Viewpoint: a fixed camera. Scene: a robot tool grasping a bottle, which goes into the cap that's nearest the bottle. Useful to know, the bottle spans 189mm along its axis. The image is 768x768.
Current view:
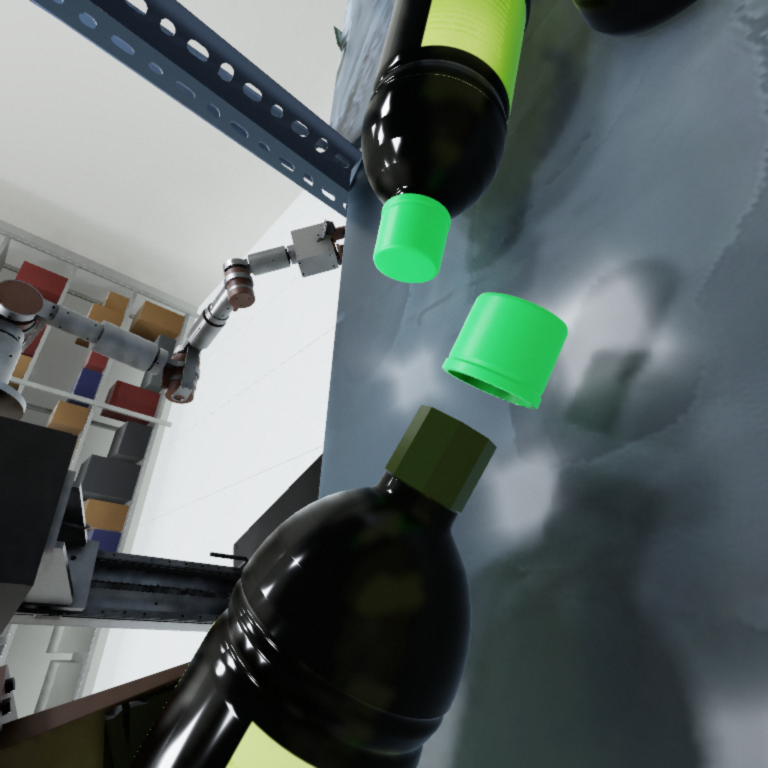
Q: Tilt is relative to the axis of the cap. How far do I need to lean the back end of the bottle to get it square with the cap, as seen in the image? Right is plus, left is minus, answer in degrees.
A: 4.2°

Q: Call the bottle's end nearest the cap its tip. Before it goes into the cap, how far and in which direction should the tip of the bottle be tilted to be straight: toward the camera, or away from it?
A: 6.1° toward the camera

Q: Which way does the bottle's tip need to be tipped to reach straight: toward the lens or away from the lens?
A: Toward the lens, by 6.1°.

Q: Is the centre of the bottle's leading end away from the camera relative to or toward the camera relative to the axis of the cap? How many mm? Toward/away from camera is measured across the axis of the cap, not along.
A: Hard to tell from this view: probably between 13.0 mm toward and 0.0 mm. I'd look again from closer, or from another side.

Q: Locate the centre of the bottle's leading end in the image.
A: [458, 425]

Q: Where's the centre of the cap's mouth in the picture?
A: [488, 388]

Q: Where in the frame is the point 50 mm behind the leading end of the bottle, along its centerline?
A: [373, 580]

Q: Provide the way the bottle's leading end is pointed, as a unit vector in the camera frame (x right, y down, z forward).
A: [0.50, -0.86, 0.11]

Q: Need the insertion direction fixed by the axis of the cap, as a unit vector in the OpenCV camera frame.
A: [0.42, -0.91, 0.02]

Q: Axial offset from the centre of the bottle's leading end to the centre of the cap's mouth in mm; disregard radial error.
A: 13.7 mm

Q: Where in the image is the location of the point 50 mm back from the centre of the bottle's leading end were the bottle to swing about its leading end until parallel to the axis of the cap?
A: [387, 581]

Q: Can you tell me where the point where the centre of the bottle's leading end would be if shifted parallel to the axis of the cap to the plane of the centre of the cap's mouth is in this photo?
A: [478, 382]

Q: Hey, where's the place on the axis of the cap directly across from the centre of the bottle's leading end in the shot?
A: [468, 430]
